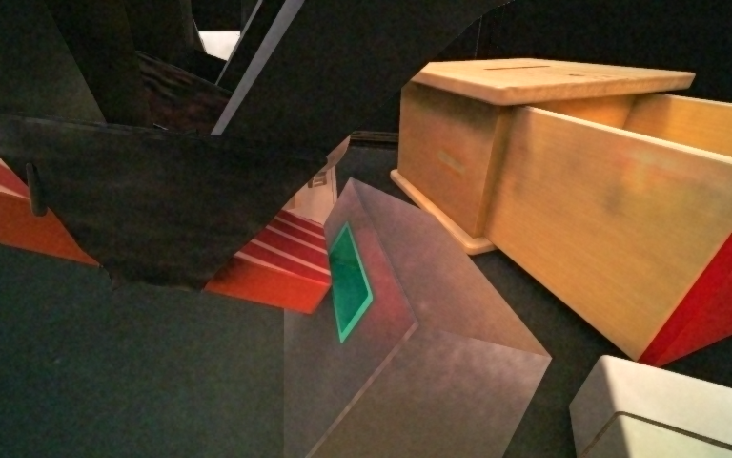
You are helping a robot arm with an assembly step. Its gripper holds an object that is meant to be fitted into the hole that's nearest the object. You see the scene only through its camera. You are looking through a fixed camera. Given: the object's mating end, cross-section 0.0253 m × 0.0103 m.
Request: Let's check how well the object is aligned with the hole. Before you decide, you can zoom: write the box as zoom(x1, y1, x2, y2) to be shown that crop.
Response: zoom(220, 170, 440, 390)
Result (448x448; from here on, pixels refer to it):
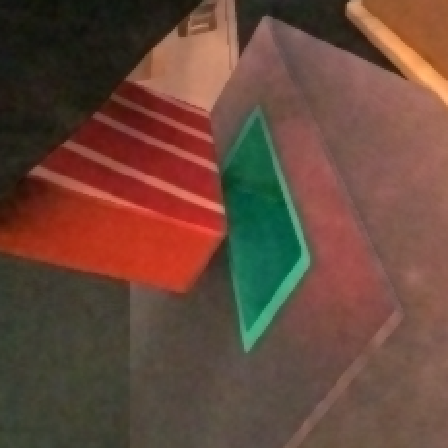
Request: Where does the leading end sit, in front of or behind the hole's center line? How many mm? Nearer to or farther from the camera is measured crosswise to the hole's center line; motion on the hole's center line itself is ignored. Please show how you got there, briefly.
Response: Leading end at (201, 194), hole at (253, 212)
Gap along the axis ≈ 5.0 mm
Pushed straight in, it lands at (236, 204)
Its miss has a component of 18.3 px away from the viewer
Scale that way ≈ 3.12 px/mm
Offset = 18.3 / 3.12 = 5.9 mm
Answer: Behind, 5.9 mm
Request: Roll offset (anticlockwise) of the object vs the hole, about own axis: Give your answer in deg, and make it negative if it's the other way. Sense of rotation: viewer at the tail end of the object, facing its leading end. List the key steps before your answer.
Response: Across its leading end, its midline runs from (184, 222) to (220, 164)
Matched to the hole, that would run from (184, 223) to (219, 163)
So it's rolled about 2° clockwise
Answer: -2
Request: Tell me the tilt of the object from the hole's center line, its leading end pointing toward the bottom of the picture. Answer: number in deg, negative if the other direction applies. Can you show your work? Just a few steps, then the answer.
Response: Leading end at (201, 194)
10 mm back along its center line: (127, 171)
If it were straight, that would be at (126, 171)
The difference has a component of 0.4 px toward the top of the picture
At about 8.36 px/mm, that's 0.4 / 8.36 = 0.0 mm
Its tail end leans asin(0.0 / 10) = 0° that way
Answer: 0
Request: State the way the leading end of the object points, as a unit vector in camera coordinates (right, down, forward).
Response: [0.84, 0.33, 0.43]
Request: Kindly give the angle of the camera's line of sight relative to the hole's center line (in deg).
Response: 66°
